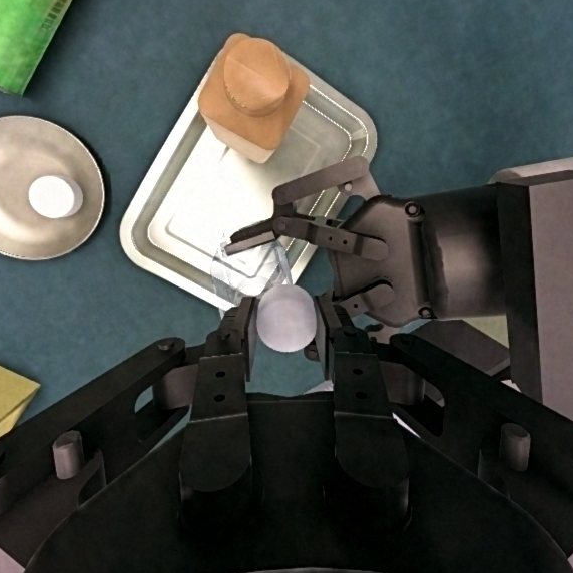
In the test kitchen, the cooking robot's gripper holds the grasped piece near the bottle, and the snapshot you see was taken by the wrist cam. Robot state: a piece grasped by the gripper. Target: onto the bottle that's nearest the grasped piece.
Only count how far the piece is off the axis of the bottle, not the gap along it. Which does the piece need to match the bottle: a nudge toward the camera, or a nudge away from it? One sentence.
It needs a nudge toward the camera.
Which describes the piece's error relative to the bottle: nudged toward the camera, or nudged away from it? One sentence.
It's nudged away from the camera.
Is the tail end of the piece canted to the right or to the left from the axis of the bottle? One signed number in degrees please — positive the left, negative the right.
+7
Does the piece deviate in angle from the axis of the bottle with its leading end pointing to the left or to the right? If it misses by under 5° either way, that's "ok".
right
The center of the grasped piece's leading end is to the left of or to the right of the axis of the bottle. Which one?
right
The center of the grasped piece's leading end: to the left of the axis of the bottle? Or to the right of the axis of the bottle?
right
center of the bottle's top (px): (255, 294)
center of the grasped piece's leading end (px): (286, 310)
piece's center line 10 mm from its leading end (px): (286, 319)
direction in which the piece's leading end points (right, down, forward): [-0.01, -0.21, 0.98]
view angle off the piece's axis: 27°
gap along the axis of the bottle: 23.1 mm
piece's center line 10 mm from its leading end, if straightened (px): (289, 318)
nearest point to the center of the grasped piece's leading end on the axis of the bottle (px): (257, 310)
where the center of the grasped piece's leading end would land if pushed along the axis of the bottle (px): (281, 294)
